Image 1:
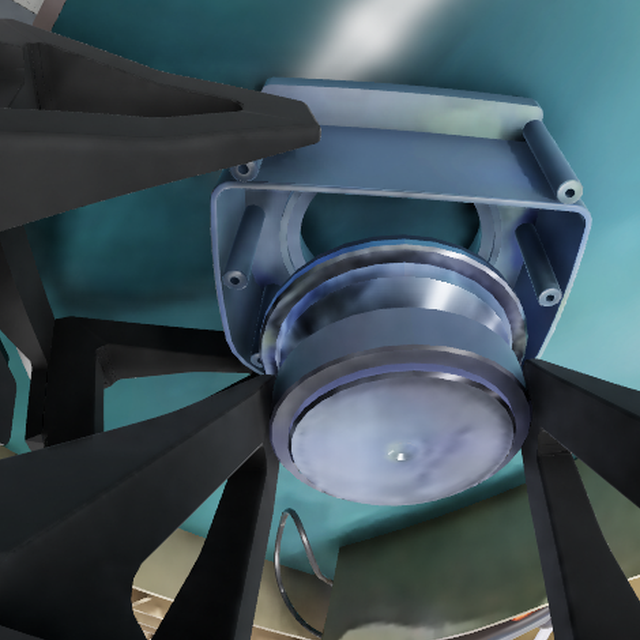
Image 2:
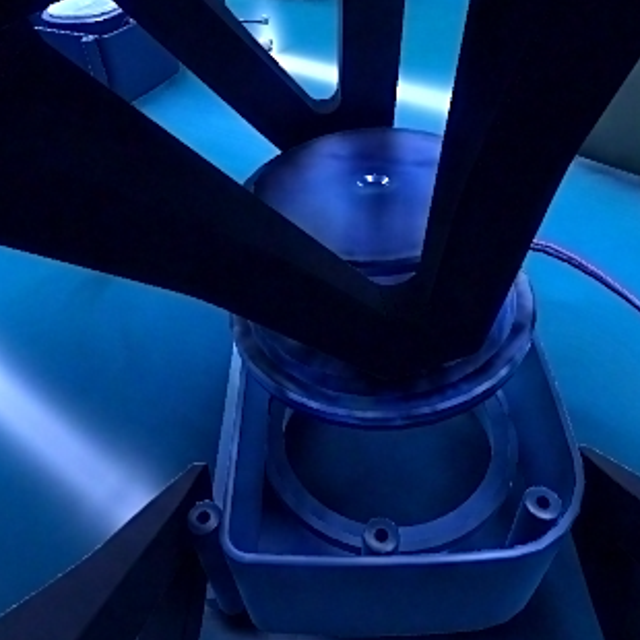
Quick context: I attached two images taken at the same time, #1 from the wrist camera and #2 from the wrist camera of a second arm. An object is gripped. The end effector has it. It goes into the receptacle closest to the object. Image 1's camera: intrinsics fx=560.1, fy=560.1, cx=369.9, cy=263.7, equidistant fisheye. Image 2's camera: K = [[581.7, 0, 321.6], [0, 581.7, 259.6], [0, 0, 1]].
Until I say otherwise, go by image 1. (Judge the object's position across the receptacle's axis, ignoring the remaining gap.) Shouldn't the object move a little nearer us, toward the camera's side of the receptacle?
No

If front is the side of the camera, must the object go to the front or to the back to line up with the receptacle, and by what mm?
To the back, 3 mm.

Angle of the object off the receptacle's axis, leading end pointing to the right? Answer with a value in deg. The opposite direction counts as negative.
-2

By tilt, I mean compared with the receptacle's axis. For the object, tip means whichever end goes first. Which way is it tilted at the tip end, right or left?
left

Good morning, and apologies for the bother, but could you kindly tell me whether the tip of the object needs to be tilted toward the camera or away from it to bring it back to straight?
Toward

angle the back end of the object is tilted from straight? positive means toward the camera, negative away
+2°
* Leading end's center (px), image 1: (393, 344)
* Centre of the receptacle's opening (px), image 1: (394, 306)
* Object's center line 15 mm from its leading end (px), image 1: (398, 401)
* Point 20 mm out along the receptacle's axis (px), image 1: (397, 375)
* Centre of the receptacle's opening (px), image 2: (391, 354)
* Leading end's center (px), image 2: (378, 306)
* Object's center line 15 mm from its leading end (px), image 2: (376, 240)
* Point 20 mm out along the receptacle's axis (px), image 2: (394, 280)
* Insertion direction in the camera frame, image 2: [0.05, 0.76, 0.65]
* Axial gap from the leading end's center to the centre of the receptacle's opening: 14 mm
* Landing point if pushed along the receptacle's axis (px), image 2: (377, 358)
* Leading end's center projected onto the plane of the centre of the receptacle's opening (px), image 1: (391, 297)
